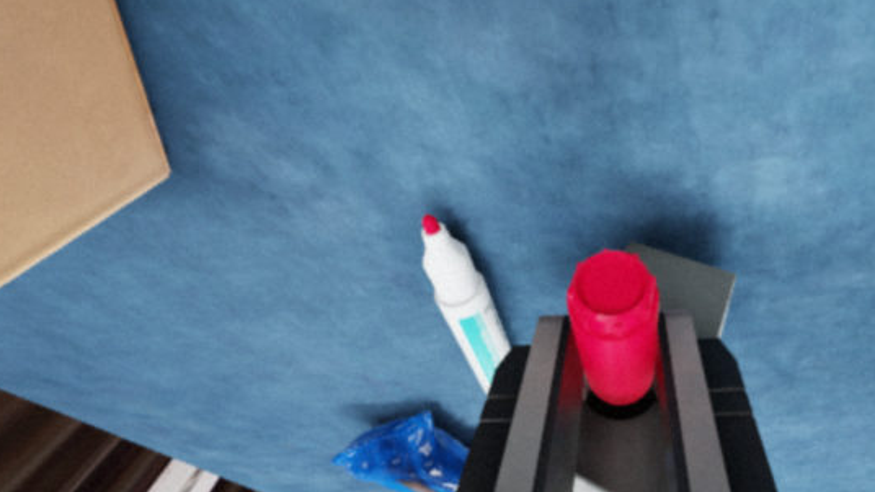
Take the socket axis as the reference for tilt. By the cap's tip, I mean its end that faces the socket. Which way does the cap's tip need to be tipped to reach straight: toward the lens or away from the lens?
Toward the lens, by 10°.

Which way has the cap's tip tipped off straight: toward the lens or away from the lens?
Away from the lens, by 10°.

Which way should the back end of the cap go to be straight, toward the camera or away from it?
Away from the camera, by 10°.
